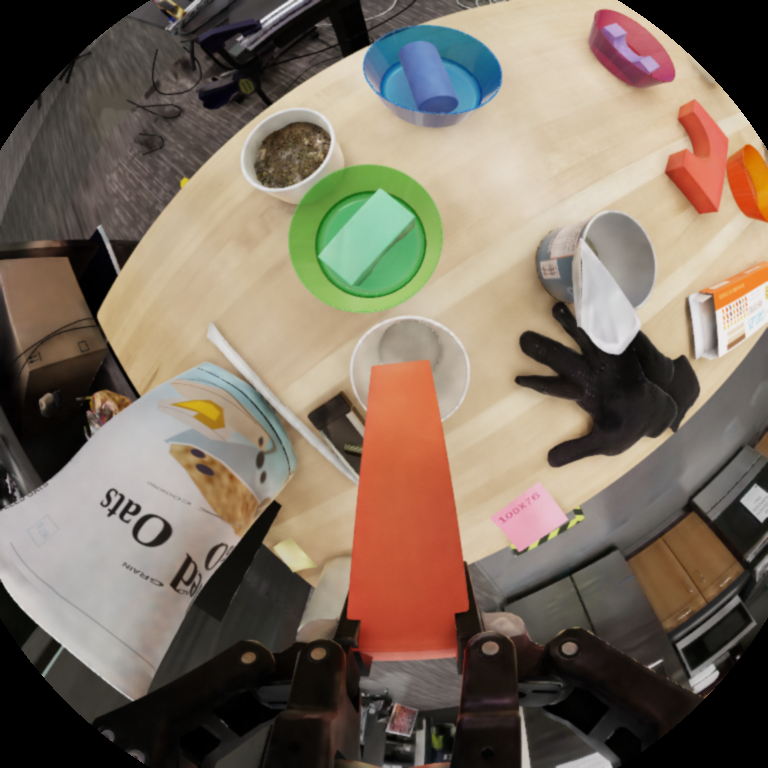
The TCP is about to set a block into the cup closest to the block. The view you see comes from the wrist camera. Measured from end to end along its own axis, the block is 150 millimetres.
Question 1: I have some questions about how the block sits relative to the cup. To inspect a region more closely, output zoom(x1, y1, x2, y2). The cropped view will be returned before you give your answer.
zoom(250, 200, 650, 600)
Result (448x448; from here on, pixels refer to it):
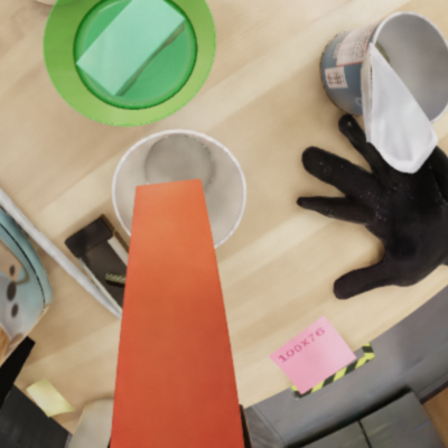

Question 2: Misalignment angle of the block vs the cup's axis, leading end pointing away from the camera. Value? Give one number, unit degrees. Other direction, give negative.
-17

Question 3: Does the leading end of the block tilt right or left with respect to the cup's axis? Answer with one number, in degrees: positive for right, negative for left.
-3

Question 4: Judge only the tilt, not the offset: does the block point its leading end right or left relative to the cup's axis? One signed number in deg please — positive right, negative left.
-3

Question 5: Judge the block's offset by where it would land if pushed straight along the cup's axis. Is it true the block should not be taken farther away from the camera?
Yes

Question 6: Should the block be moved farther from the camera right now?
No

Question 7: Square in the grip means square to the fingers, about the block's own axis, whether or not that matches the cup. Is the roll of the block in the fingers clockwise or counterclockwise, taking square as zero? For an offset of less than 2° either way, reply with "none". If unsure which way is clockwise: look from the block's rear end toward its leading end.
none

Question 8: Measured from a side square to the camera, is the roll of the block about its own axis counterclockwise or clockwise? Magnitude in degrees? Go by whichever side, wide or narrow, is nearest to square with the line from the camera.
Counterclockwise, 4°
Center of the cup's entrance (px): [178, 197]
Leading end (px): [171, 209]
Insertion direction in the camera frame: [0.08, -0.30, 0.95]
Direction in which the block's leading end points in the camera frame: [0.02, -0.56, 0.83]
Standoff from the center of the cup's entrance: 5.8 mm
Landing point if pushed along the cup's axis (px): [172, 206]
